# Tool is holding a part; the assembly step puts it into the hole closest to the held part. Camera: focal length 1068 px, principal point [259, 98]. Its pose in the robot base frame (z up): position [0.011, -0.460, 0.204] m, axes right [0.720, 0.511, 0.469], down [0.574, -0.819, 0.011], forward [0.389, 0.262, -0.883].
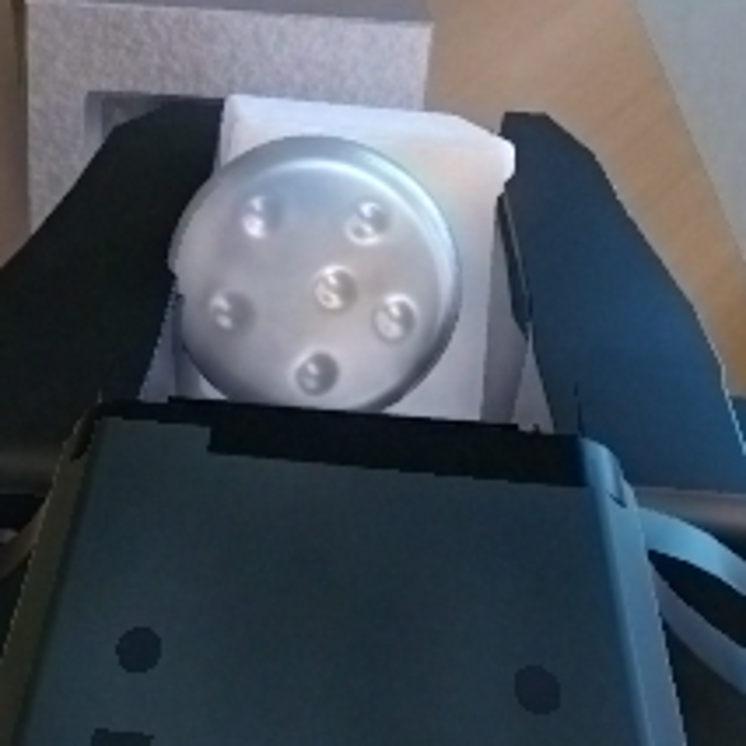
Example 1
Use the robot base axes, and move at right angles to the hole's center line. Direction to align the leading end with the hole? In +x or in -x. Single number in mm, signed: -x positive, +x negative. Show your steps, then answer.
Move right ≈ -19.9 mm, along [0.78, 0.41, 0.48]
Move away from the camera ≈ 4.0 mm, along [0.59, -0.75, -0.31]
x: -19.9 × 0.78 + 4.0 × 0.59 = -13.2 mm
So: 13.2

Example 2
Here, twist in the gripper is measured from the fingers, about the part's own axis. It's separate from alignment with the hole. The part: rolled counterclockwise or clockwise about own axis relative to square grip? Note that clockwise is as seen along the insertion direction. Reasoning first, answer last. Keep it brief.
Across its leading end, its midline runs from [209, 209] to [447, 231]
Square in the fingers, that would run from [209, 213] to [448, 227]
So it's rolled about 2° clockwise
So: Clockwise

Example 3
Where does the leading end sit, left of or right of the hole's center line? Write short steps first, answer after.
Leading end at [328, 220], hole at [198, 208]
Gap along the axis ≈ 7.7 mm
Pushed straight in, it lands at [327, 199]
Its miss has a component of 127.2 px right
Scale that way ≈ 6.38 px/mm
Offset = 127.2 / 6.38 = 19.9 mm
So: Right

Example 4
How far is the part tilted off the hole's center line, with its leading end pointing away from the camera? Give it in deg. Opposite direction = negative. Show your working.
If it were straight, the part would be seen about 24° from end-on
It's seen about 7° from end-on
Its back end leans 24 - 7 = 17° toward the camera, so its leading end points away from the camera
So: 17

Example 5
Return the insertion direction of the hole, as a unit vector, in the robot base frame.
[0.23, 0.52, -0.82]

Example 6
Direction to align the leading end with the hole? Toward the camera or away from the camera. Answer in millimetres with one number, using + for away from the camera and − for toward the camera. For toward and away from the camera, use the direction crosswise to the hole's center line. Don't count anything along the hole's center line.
4.0

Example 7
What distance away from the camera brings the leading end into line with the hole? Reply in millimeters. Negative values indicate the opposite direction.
4.0

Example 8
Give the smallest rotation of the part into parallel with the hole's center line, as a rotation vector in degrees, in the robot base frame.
[14, 8, 9]

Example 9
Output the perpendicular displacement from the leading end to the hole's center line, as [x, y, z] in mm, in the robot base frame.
[-13.1, -11.2, -10.8]
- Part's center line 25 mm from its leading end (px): [335, 242]
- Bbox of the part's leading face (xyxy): [199, 93, 458, 348]
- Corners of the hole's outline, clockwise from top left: [80, 88], [326, 104], [310, 321], [80, 304]
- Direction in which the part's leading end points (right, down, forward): [0.03, 0.00, 1.00]
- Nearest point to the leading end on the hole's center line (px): [193, 229]
